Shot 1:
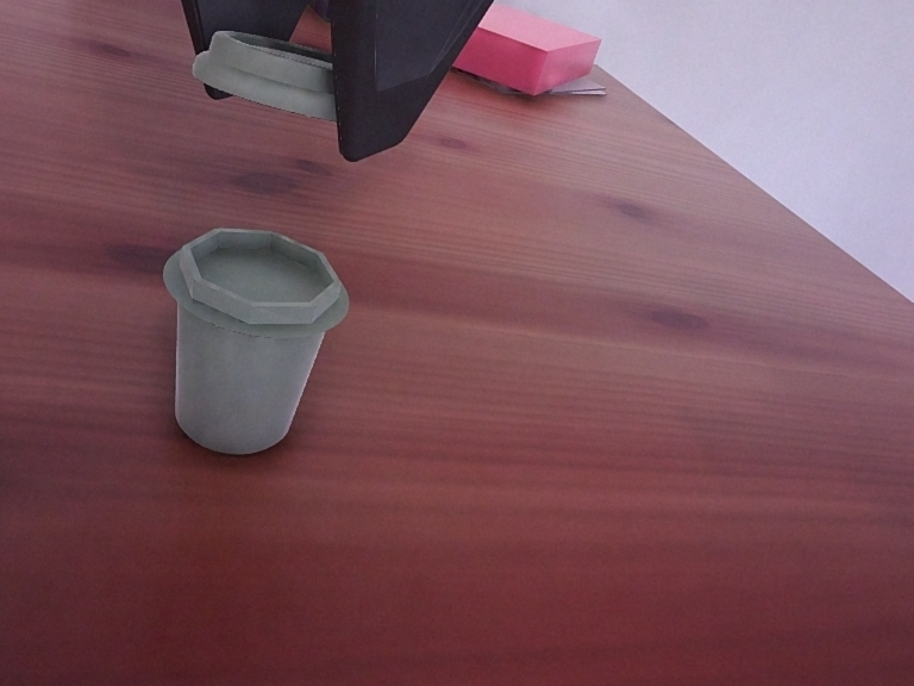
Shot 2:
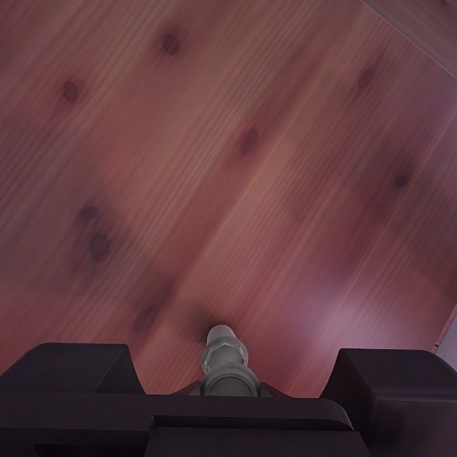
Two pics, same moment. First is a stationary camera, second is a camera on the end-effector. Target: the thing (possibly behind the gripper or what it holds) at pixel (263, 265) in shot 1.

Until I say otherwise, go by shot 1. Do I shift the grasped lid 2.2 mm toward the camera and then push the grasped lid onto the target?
No. Tilt the grasped lid's back end 9 deg toward the camera, pivoting on its leading end. Then make that move, and slide it straight on.

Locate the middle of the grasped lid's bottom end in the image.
(300,98)

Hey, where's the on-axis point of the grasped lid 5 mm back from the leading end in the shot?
(305,68)

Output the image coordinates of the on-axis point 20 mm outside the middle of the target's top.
(282,170)

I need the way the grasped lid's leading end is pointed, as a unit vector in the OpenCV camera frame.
[-0.25, 0.89, 0.38]

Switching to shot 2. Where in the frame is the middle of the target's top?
(225,363)

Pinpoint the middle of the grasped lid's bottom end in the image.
(230,393)

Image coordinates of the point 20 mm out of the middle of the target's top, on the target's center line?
(229,381)

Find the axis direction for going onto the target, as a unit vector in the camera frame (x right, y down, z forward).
[-0.13, -0.01, 0.99]

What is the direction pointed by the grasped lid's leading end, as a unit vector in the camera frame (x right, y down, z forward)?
[0.01, 0.08, 1.00]

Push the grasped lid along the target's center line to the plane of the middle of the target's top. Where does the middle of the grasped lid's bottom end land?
(224,360)

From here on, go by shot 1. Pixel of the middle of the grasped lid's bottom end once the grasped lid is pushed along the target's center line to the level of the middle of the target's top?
(268,260)

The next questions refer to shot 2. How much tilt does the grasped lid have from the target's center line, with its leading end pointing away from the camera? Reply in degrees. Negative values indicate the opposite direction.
7

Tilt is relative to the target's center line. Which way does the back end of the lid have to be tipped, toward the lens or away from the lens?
Away from the lens
